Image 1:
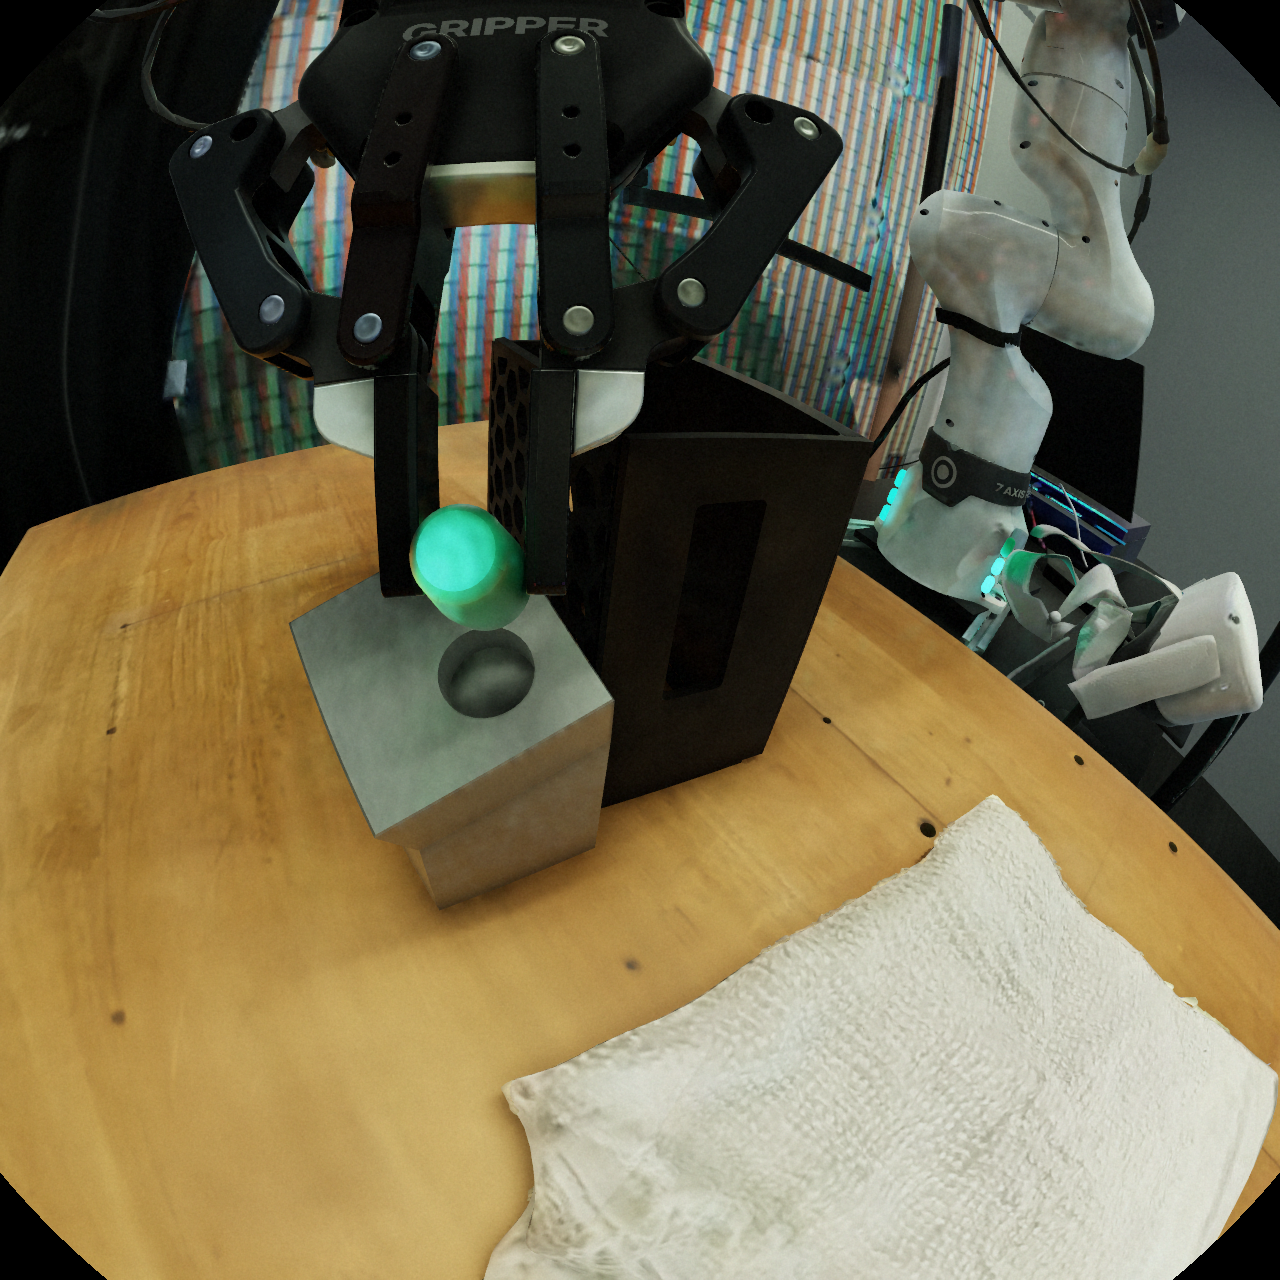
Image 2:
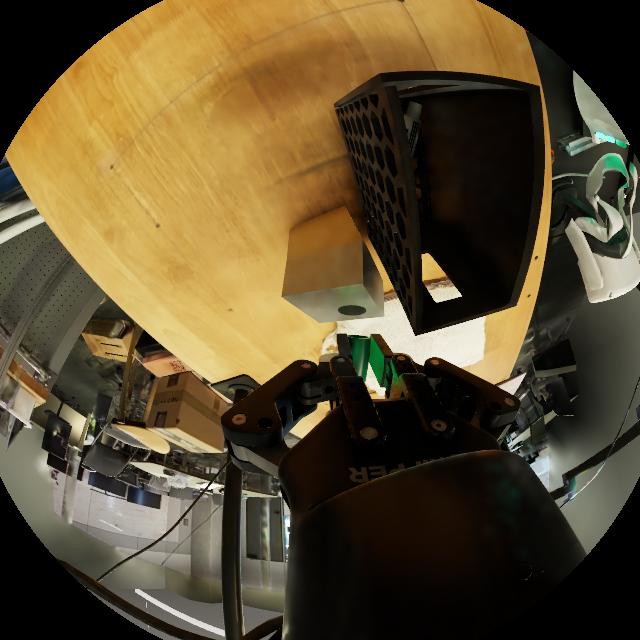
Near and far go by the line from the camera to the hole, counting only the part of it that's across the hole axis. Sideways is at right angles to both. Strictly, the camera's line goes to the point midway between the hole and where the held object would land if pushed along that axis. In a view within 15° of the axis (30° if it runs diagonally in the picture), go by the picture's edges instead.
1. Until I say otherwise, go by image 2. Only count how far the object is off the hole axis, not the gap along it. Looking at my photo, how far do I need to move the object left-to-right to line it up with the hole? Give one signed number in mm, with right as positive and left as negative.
-5.0 mm
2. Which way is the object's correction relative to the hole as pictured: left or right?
Left
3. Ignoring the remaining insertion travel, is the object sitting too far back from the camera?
No.
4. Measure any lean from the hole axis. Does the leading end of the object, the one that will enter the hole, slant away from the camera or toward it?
toward
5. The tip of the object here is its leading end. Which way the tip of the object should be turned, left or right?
It should be turned to the left.
